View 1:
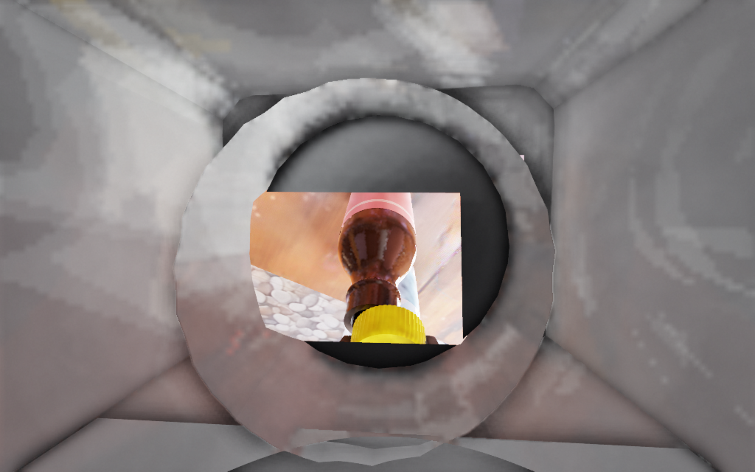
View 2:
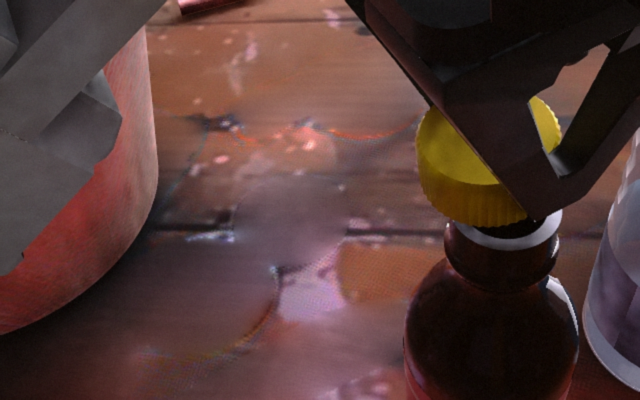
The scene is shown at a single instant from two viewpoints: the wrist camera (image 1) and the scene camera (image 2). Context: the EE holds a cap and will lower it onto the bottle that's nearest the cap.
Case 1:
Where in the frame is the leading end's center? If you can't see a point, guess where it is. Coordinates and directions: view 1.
[388, 331]

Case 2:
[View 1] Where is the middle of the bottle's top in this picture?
[371, 323]

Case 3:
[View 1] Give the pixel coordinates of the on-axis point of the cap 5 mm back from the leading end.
[388, 341]

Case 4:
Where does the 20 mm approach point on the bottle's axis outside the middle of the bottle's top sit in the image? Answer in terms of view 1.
[368, 366]

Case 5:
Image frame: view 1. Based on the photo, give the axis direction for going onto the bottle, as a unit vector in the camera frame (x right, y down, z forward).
[0.04, -0.56, 0.83]

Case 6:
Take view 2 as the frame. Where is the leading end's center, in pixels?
[487, 171]

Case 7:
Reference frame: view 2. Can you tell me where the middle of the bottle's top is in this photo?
[504, 206]

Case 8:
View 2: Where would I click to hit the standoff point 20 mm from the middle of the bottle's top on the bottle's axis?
[512, 144]

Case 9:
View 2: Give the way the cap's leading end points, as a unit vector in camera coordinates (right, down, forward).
[0.20, 0.59, 0.78]

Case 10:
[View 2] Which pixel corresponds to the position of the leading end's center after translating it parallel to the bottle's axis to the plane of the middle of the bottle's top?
[486, 184]

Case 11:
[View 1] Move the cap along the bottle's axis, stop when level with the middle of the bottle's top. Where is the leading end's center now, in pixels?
[388, 323]

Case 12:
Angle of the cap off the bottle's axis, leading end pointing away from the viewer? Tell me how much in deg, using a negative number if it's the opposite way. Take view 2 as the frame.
+4

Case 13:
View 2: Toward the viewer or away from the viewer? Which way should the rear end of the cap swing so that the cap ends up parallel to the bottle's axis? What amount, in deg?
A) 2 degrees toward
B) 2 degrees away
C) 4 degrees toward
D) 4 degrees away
D

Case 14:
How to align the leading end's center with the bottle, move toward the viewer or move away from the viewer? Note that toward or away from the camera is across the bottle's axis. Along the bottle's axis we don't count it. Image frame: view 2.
Toward

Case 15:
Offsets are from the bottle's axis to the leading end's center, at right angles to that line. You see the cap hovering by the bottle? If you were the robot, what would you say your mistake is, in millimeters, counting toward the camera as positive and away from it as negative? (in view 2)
-6.1 mm

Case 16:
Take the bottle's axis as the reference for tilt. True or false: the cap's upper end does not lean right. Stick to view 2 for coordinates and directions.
true

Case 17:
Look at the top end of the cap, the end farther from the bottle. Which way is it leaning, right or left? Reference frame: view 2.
Left
